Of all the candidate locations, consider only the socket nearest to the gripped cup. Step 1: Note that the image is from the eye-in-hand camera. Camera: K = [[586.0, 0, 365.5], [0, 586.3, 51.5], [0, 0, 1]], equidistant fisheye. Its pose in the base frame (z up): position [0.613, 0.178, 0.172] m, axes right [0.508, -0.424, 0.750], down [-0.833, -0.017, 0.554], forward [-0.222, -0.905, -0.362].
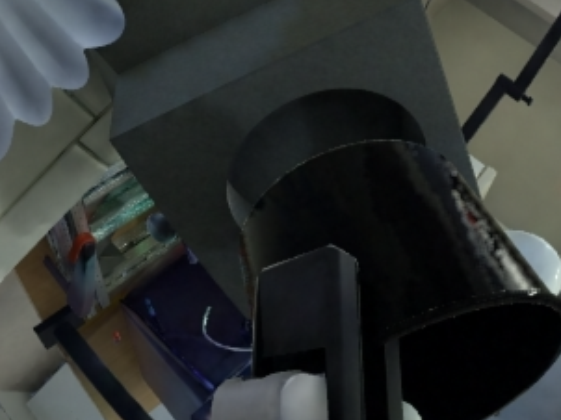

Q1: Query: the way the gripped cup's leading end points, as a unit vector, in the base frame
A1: [0.06, -0.59, -0.81]
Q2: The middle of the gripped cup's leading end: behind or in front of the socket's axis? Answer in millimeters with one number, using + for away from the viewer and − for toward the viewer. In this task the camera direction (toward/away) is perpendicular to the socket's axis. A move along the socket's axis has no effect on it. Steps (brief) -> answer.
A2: Leading end at x=353, y=226, socket at x=330, y=181
Gap along the axis ≈ 33.7 mm
Pushed straight in, it lands at x=324, y=164
Its miss has a component of 17.6 px toward the viewer
Scale that way ≈ 2.21 px/mm
Offset = 17.6 / 2.21 = 8.0 mm
=> -8.0
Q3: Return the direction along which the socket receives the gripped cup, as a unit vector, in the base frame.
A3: [-0.01, -0.64, -0.77]
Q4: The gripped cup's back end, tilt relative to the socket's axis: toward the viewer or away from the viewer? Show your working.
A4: If it were straight, the gripped cup would be seen about 45° from end-on
It's seen about 50° from end-on
Its back end leans 50 - 45 = 5° away from the viewer, so its leading end points toward the viewer
=> Away
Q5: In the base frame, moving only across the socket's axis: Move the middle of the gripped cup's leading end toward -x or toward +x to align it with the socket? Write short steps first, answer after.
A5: Move to the right ≈ -0.4 mm, along [0.76, -0.51, 0.41]
Move away from the viewer ≈ 7.9 mm, along [-0.65, -0.57, 0.49]
x: -0.4 × 0.76 + 7.9 × -0.65 = -5.4 mm
=> -x
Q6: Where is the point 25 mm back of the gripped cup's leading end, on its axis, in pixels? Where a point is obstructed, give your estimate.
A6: x=381, y=289
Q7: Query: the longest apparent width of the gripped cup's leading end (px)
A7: 226
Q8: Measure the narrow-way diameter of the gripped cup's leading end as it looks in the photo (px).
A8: 146
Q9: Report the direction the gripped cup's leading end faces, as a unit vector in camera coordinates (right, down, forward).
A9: [-0.32, -0.48, 0.81]
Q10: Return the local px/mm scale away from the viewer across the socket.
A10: 2.2
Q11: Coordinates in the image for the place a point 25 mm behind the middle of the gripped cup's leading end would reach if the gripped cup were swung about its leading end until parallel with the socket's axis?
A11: x=380, y=284
